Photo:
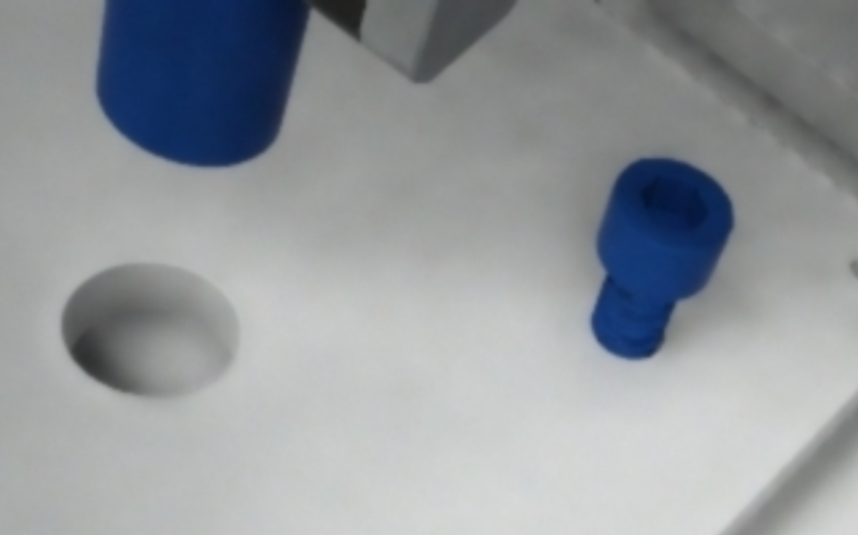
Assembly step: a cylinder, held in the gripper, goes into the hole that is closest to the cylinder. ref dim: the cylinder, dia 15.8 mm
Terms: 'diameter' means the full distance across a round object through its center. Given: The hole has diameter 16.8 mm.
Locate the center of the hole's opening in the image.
(152, 326)
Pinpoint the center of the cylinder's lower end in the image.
(190, 102)
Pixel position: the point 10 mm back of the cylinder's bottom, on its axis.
(206, 15)
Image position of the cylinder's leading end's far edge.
(190, 39)
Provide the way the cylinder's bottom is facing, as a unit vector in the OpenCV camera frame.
[-0.37, 0.50, 0.78]
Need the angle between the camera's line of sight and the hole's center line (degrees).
39
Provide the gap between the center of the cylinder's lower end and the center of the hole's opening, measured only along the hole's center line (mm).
26
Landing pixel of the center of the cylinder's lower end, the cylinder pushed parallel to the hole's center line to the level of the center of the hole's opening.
(186, 291)
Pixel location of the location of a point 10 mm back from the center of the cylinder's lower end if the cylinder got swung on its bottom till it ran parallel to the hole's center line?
(192, 12)
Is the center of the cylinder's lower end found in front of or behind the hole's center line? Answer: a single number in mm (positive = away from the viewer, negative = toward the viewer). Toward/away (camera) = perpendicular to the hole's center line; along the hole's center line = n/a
5
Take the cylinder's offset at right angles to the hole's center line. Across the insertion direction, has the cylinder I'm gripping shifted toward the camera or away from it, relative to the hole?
It has shifted away from the camera.
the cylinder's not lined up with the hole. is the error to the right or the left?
to the right
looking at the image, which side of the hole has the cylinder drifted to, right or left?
right
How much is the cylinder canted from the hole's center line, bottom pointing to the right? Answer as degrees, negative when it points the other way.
-7
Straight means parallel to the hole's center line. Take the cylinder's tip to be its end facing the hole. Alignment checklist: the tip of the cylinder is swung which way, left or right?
left
